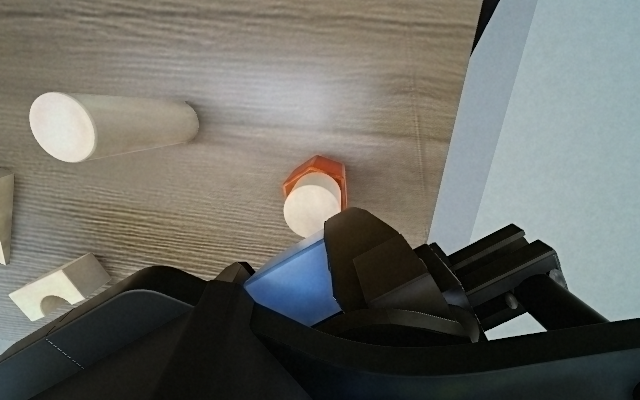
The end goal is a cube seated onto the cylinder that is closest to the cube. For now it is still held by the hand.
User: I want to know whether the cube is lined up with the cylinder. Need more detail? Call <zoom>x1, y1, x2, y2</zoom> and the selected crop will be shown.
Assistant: <zoom>180, 120, 420, 360</zoom>
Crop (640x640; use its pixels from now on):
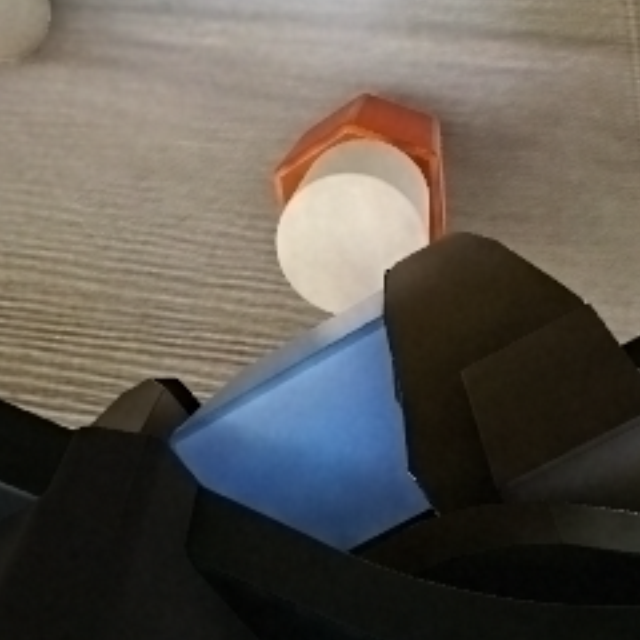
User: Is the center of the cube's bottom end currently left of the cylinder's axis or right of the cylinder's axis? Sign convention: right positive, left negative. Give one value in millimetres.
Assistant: +8.6
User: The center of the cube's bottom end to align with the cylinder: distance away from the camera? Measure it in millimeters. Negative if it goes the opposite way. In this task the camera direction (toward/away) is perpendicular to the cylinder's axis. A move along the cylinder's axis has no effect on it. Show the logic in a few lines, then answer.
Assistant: Leading end at (368, 406), cylinder at (351, 247)
Gap along the axis ≈ 36.9 mm
Pushed straight on, it lands at (386, 299)
Its miss has a component of 42.7 px farther from the camera
Scale that way ≈ 4.87 px/mm
Offset = 42.7 / 4.87 = 8.8 mm
So: -8.8
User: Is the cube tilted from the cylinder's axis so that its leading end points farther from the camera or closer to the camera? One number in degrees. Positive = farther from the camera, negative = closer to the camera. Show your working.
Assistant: Leading end at (368, 406)
20 mm back along its center line: (349, 458)
If it were straight, that would be at (354, 497)
The difference has a component of 33.7 px closer to the camera
At about 6.95 px/mm, that's 33.7 / 6.95 = 4.8 mm
Its back end leans asin(4.8 / 20) = 14° that way, so its leading end points farther from the camera
So: +14
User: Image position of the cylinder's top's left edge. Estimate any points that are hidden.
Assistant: (275, 230)
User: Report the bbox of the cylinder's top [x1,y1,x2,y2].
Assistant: [275, 173, 427, 317]
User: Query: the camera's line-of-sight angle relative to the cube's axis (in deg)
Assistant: 19 deg
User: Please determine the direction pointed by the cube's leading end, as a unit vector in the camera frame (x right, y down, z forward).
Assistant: [0.11, -0.06, 0.99]
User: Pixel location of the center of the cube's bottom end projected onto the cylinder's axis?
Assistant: (322, 340)
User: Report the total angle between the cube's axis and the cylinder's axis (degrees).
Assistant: 15 deg
